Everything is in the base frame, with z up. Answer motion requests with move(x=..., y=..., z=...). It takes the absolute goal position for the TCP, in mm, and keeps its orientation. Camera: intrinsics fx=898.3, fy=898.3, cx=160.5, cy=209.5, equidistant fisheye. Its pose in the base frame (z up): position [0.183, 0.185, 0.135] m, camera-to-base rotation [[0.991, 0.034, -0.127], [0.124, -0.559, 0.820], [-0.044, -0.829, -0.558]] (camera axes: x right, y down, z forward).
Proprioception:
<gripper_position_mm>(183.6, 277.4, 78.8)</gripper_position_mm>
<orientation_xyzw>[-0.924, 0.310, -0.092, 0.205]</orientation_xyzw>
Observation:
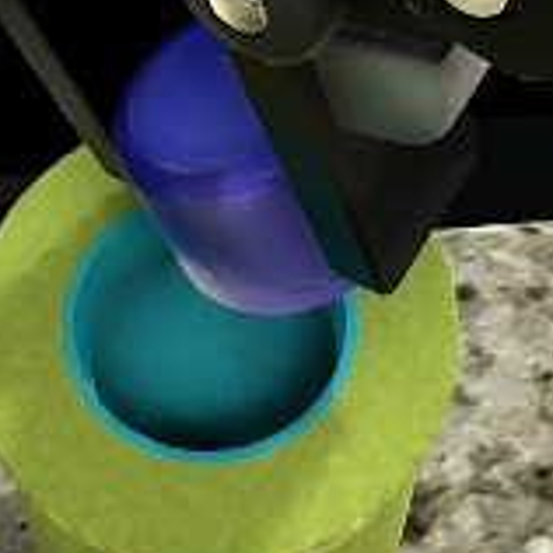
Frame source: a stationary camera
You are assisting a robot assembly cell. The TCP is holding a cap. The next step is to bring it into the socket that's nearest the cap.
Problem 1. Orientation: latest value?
[-0.924, 0.310, -0.092, 0.205]
